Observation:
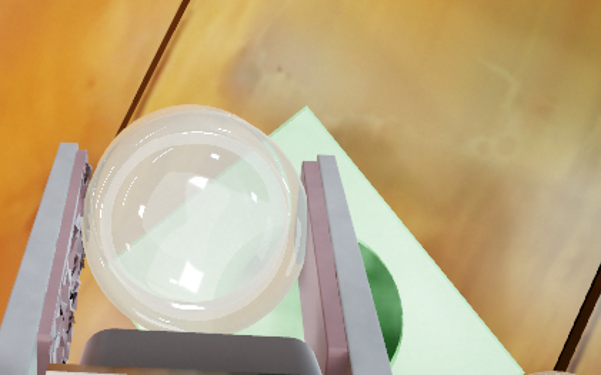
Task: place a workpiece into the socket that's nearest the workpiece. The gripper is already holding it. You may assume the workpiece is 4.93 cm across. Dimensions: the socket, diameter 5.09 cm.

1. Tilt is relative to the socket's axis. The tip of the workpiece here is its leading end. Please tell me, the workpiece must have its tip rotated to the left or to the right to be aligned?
To the right.
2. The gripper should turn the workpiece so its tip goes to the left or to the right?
So the tip goes to the right.
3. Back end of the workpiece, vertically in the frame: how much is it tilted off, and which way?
8°, down
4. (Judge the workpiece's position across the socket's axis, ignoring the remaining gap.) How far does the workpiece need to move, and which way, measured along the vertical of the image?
27.3 mm toward the bottom
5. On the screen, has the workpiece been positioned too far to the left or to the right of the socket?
It has been positioned too far to the left.
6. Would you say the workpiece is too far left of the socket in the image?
Yes
